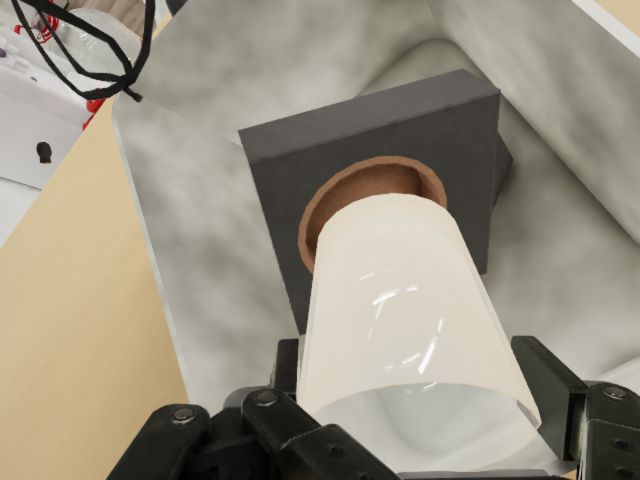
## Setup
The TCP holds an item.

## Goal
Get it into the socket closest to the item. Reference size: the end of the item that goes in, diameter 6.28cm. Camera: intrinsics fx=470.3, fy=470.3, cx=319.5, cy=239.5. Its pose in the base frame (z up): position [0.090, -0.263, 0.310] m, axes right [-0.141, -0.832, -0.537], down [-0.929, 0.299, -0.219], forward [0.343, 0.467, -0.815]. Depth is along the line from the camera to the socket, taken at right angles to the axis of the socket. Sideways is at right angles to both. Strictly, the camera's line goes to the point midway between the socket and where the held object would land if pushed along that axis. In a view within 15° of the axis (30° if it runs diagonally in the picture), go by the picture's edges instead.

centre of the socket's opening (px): (374, 228)
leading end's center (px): (387, 247)
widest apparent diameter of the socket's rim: 145 px
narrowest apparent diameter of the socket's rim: 109 px
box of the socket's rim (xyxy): [305, 163, 440, 283]
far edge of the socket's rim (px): (402, 269)
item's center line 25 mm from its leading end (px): (393, 294)
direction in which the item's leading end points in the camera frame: [0.00, -0.71, 0.70]
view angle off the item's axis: 47°
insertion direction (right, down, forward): [-0.27, -0.57, 0.78]
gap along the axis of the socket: 15 mm
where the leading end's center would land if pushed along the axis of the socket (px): (374, 228)
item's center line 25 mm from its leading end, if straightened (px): (412, 285)

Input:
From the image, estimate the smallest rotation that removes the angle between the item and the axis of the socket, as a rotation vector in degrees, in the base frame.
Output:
[8, -1, 17]

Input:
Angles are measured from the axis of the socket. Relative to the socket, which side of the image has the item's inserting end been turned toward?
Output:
Right

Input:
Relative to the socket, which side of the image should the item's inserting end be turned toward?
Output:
Left

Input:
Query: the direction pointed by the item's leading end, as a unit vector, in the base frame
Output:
[0.90, 0.11, -0.41]

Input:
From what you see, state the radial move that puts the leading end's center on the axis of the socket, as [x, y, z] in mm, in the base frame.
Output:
[0.0, 0.0, 0.0]

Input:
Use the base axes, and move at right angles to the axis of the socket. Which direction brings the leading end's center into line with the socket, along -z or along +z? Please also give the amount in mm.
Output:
0 mm

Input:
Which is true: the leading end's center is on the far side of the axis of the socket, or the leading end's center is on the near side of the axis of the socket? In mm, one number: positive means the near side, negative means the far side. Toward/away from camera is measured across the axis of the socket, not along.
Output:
0

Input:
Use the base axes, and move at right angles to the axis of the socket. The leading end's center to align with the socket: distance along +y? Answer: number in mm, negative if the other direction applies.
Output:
0
